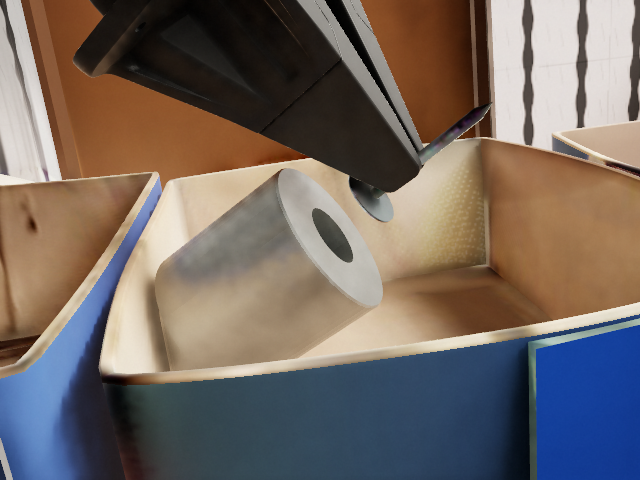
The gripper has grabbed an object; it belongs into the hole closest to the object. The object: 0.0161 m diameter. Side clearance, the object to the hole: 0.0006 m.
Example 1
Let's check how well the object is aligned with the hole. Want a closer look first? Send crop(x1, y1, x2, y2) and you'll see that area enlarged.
crop(310, 50, 580, 320)
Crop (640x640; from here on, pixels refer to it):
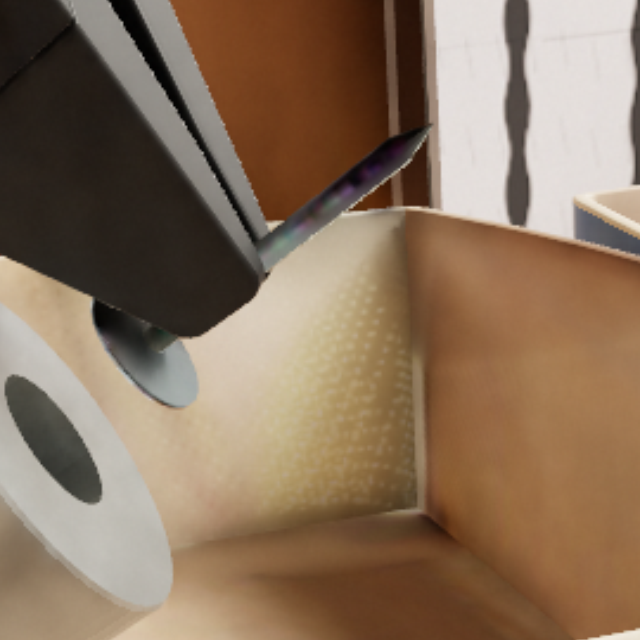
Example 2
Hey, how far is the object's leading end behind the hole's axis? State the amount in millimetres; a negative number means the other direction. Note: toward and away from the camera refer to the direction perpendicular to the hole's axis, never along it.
3
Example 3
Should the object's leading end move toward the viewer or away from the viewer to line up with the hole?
Toward
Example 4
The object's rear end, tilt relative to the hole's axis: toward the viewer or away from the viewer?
Toward
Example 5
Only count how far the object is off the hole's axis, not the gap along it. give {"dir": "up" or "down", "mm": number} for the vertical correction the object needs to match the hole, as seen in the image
{"dir": "down", "mm": 2}
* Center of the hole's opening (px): (54, 438)
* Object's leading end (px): (136, 354)
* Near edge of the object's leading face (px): (109, 373)
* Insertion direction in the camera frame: [-0.77, 0.55, 0.33]
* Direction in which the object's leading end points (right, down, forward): [-0.67, 0.53, 0.52]
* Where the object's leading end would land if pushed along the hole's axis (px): (48, 417)
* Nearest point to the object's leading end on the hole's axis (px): (143, 375)
